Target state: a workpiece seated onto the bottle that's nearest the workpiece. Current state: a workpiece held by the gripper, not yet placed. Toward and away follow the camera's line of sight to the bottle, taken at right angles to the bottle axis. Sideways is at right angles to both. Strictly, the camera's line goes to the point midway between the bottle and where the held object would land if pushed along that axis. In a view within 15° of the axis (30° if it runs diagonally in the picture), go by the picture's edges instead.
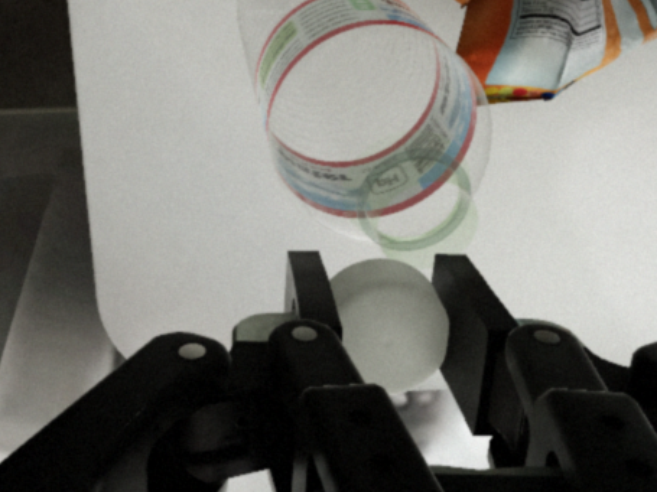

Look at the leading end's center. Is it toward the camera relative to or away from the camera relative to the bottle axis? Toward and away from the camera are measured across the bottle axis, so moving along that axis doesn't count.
Away
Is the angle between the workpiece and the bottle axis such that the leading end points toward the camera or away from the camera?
Away
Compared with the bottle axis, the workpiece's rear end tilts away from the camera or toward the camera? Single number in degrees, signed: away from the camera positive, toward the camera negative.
-11.3
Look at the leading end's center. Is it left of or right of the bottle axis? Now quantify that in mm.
Left, 18 mm
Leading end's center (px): [376, 316]
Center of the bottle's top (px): [414, 203]
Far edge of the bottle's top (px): [432, 246]
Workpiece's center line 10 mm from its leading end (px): [385, 339]
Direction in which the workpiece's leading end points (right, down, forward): [-0.03, -0.33, 0.94]
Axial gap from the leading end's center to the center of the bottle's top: 28 mm
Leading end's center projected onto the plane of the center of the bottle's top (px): [351, 245]
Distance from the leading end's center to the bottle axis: 19 mm
